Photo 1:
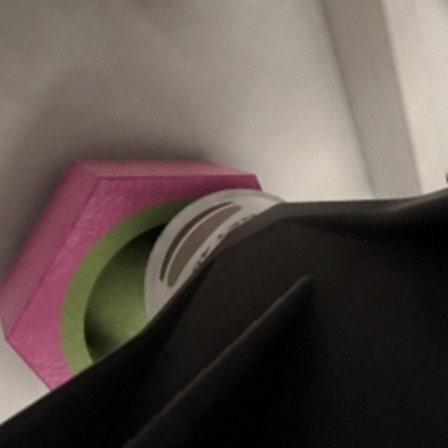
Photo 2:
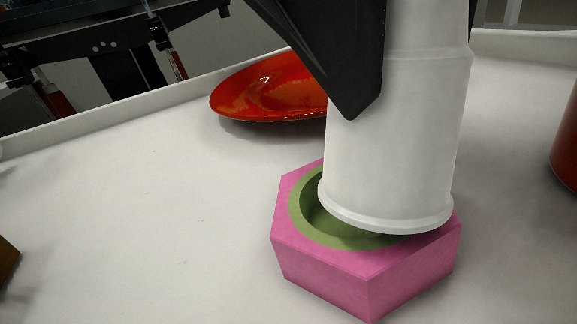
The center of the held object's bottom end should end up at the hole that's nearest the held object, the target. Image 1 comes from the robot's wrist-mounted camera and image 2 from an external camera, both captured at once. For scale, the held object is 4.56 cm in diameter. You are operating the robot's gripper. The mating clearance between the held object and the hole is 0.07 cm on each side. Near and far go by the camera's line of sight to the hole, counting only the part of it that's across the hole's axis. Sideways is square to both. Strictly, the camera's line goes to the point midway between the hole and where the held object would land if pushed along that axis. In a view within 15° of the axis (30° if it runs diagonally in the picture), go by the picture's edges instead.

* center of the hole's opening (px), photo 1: (180, 310)
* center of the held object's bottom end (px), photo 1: (238, 282)
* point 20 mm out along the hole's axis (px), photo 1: (217, 347)
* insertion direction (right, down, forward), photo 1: [-0.52, -0.26, 0.82]
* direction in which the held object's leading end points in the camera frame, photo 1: [-0.35, -0.12, 0.93]
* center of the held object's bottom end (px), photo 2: (380, 195)
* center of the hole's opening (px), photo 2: (353, 194)
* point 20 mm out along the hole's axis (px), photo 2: (349, 155)
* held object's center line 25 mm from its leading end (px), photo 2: (388, 129)
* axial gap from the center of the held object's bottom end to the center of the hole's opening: 8.5 mm
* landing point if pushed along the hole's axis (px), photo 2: (381, 211)
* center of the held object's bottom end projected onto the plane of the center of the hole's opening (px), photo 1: (222, 271)

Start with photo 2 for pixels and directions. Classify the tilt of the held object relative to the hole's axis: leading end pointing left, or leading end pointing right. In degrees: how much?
left, 8 degrees

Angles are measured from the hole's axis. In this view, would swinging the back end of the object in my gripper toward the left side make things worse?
No

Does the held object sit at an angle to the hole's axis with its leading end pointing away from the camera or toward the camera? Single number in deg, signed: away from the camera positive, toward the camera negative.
-11

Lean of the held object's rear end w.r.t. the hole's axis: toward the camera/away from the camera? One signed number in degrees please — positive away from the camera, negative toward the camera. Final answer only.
+11

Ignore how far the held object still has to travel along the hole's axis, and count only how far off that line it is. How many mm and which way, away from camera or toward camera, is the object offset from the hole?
10.5 mm toward the camera.

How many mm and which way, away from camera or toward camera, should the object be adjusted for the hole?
10.5 mm away from the camera.

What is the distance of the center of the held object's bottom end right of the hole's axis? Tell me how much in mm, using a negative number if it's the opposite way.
+10.0

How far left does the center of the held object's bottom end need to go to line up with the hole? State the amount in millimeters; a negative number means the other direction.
+10.0

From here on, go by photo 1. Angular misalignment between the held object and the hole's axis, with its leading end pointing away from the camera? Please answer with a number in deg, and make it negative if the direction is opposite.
+14

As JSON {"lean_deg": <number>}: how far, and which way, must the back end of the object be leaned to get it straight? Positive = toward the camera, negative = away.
{"lean_deg": -14}
